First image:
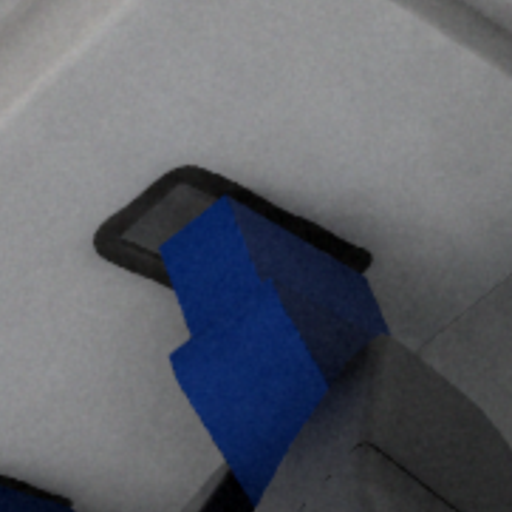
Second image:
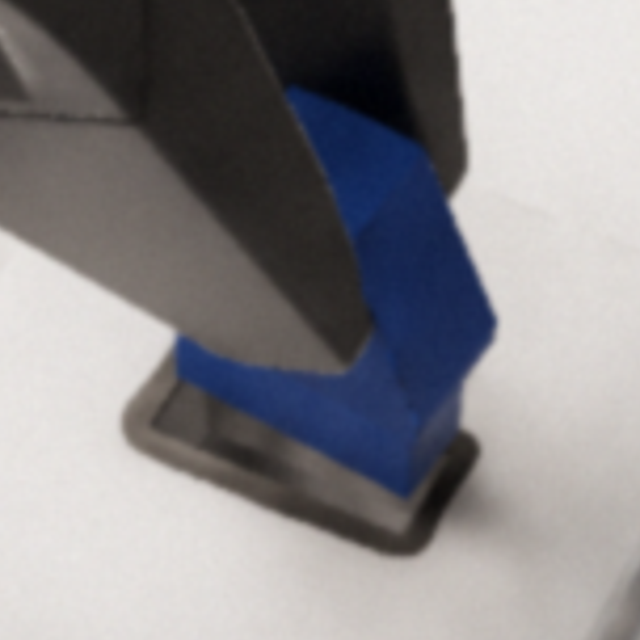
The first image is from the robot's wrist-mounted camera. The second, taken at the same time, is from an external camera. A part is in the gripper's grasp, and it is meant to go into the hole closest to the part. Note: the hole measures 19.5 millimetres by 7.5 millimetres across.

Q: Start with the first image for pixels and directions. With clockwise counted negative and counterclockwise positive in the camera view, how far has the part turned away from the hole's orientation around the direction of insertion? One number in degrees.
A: -5°
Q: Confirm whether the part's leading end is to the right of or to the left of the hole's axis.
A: Right
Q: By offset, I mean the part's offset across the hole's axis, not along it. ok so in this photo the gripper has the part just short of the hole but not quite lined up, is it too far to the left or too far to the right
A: too far to the right
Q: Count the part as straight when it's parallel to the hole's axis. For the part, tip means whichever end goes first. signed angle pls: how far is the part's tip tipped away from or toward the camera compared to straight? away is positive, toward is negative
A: -2°
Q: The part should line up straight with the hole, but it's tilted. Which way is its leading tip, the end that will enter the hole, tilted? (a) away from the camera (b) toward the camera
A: b
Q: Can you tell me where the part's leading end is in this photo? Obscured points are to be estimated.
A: (266, 263)
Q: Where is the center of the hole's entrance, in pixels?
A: (236, 253)
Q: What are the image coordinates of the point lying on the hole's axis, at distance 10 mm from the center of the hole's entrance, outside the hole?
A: (271, 352)
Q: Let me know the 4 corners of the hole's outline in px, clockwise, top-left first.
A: (114, 240), (182, 180), (351, 264), (286, 318)
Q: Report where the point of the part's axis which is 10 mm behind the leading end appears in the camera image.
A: (306, 364)
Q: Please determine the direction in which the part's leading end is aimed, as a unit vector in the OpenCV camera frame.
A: [-0.35, -0.75, 0.57]
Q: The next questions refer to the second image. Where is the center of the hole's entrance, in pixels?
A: (299, 439)
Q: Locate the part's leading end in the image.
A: (317, 401)
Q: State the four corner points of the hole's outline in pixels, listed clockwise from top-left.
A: (199, 346), (453, 450), (402, 536), (145, 428)
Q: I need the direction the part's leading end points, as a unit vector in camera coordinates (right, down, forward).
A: [-0.05, 0.63, 0.77]
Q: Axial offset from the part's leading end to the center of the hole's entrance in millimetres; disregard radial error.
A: 2.4 mm
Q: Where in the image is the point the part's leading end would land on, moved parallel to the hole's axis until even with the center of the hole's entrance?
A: (319, 421)
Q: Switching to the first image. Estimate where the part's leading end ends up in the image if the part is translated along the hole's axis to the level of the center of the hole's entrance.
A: (258, 240)
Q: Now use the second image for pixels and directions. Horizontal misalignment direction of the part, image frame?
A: right
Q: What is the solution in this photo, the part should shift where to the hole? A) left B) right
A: A
